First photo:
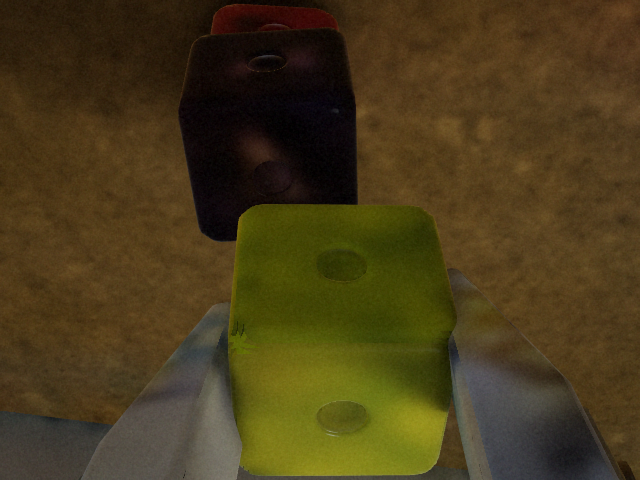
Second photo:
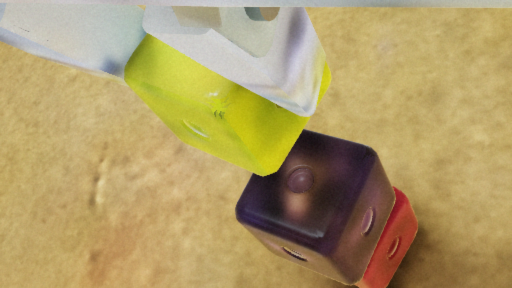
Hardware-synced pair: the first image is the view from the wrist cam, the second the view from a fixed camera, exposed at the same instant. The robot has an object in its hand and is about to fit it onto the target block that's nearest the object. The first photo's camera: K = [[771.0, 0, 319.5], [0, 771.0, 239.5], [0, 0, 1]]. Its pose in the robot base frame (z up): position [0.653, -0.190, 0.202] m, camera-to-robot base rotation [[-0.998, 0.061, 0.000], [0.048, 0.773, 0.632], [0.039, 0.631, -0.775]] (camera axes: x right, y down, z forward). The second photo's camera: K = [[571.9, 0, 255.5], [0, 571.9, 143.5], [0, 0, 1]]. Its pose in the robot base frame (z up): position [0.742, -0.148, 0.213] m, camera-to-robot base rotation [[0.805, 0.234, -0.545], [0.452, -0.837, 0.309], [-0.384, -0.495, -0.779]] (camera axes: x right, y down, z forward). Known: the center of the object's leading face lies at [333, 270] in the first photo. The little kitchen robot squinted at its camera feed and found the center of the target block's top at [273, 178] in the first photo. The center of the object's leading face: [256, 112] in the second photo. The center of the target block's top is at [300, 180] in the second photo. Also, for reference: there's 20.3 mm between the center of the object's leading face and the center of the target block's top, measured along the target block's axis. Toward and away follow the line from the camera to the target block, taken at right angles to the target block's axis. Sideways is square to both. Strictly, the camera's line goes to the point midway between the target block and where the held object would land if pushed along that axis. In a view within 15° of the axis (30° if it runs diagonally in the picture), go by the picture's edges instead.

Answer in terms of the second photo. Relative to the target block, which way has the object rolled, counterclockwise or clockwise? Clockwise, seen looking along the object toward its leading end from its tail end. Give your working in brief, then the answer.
Across its leading end, its midline runs from [224, 161] to [286, 65]
Matched to the target block, that would run from [228, 163] to [283, 64]
So it's rolled about 4° clockwise
Answer: Clockwise

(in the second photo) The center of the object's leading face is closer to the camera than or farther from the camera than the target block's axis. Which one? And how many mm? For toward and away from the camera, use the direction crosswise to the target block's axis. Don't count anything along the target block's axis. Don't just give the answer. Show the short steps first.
The second photo: leading end at [256, 112], target block at [300, 180]
The first photo: leading end at [333, 270], target block at [273, 178]
Let g be the gap along the axis, d the offset away from the second photo's camera, and s the offset to the right in the second photo
s ≈ 1.3 mm
In the second photo it looks 22.9 mm out along the axis: 0.55 g + 0.84 d - 0.01 s = 22.9
In the first photo it looks 12.0 mm across the axis (right is positive): 0.89 d - 0.45 s = 12.0
Solving: g = 20.1 mm, d = 14.1 mm
Answer: Farther, 14.1 mm

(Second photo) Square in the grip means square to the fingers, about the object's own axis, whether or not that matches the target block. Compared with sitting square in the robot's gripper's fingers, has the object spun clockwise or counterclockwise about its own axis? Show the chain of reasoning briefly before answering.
Across its leading end, its midline runs from [224, 161] to [286, 65]
Square in the fingers, that would run from [235, 164] to [276, 63]
So it's rolled about 12° clockwise
Answer: Clockwise
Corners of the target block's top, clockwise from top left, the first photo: [177, 111], [353, 100], [356, 237], [203, 246]
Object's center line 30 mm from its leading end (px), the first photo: [340, 392]
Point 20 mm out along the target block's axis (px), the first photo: [272, 239]
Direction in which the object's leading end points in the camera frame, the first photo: [-0.03, -0.64, 0.77]
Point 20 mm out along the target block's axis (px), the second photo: [276, 147]
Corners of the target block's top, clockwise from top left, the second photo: [278, 120], [374, 145], [326, 250], [229, 212]
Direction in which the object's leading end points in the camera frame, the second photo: [0.37, 0.50, 0.78]
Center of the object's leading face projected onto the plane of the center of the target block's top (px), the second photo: [281, 147]
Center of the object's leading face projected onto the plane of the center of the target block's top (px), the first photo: [328, 208]
